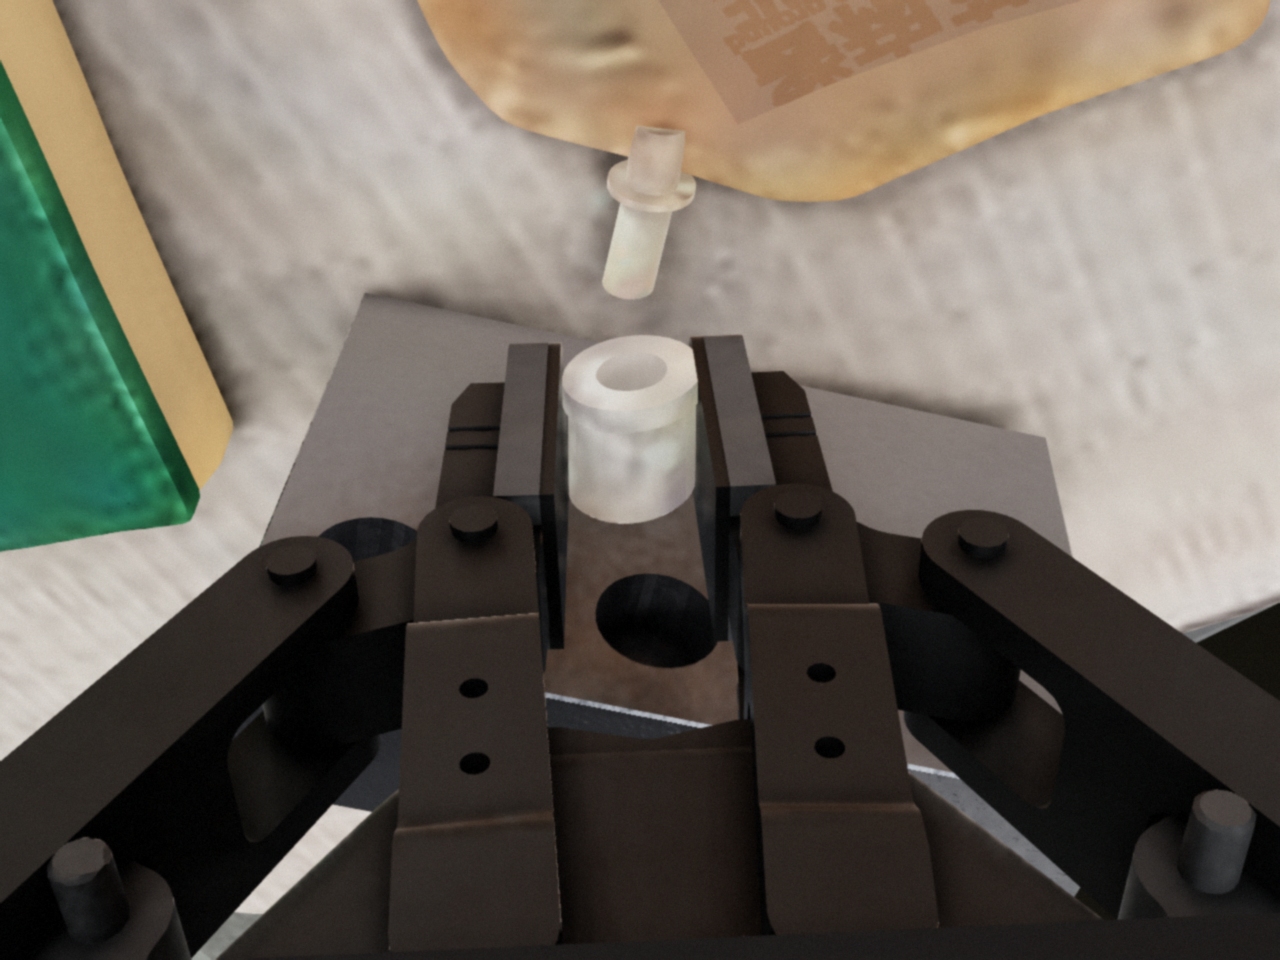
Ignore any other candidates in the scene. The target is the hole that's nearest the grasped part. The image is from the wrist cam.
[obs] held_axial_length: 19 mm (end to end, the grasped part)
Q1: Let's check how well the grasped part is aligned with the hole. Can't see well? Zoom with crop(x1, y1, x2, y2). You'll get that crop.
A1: crop(350, 240, 840, 730)
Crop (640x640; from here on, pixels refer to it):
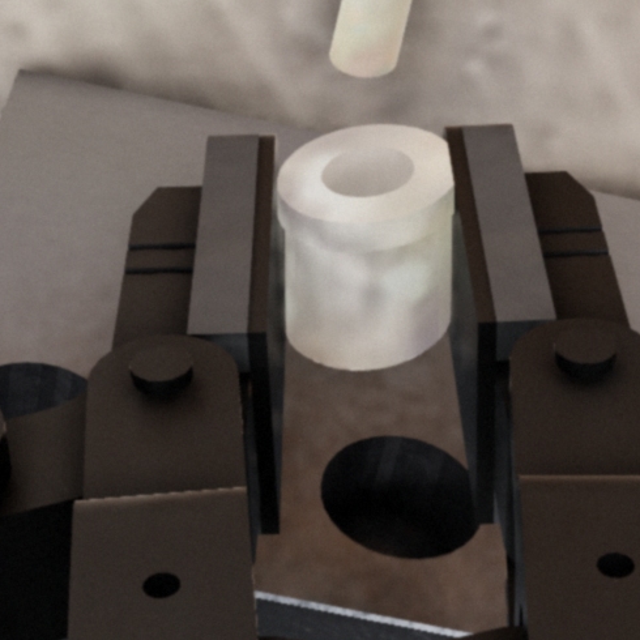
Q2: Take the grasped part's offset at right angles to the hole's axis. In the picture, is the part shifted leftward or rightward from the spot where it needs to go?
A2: It's shifted leftward.
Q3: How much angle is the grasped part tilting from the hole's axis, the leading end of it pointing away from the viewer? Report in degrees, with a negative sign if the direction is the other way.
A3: -4.4
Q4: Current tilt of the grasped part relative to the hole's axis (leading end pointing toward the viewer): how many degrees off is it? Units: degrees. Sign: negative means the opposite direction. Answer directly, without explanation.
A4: 4.4
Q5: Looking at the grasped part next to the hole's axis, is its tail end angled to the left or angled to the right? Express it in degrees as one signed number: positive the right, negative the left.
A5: -11.8
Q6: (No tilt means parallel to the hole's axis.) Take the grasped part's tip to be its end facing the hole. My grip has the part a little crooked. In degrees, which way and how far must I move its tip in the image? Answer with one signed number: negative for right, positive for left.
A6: 11.8°
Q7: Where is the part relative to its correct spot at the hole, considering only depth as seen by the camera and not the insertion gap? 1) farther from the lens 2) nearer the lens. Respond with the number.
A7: 2
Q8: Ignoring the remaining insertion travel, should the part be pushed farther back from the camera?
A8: Yes.
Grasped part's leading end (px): (364, 331)
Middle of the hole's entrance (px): (401, 495)
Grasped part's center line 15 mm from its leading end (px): (365, 201)
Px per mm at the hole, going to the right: 9.1
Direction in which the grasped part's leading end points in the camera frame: [-0.01, 0.83, 0.55]
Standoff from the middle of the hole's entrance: 24.8 mm
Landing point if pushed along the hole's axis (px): (320, 503)
